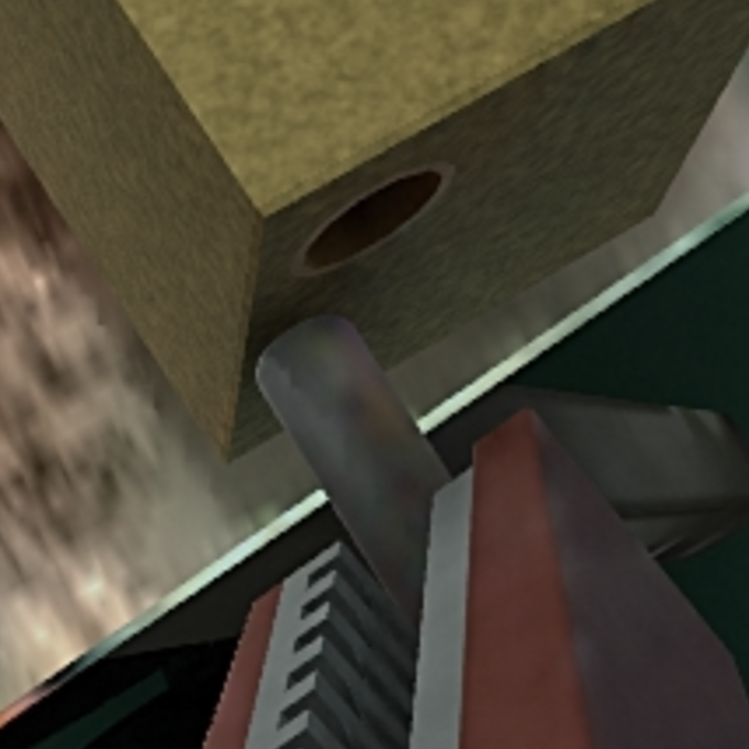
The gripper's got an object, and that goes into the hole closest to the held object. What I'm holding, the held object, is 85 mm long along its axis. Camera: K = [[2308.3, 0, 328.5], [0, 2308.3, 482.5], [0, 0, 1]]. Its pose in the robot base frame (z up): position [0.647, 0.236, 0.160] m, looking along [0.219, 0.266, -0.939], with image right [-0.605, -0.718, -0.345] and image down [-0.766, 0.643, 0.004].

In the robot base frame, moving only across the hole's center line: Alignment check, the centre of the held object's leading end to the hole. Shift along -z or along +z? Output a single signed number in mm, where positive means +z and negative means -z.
5.1
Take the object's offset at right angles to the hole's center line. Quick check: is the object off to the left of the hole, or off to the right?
It's off to the left.
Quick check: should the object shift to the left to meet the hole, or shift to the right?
It should shift to the right.
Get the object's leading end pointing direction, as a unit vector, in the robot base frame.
[1.00, -0.08, 0.01]
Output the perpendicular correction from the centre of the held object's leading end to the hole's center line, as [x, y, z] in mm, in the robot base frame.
[-0.8, -8.8, 5.1]
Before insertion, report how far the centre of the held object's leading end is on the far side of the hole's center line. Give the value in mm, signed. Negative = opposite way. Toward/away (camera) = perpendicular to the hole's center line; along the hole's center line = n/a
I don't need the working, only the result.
7.1
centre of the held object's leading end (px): [289, 333]
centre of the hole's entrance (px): [373, 219]
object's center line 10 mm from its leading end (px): [386, 475]
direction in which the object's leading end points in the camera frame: [-0.55, -0.81, 0.19]
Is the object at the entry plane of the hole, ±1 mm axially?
yes
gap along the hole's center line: 0.7 mm
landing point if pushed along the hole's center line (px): [282, 322]
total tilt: 1 degree
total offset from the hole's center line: 10.2 mm
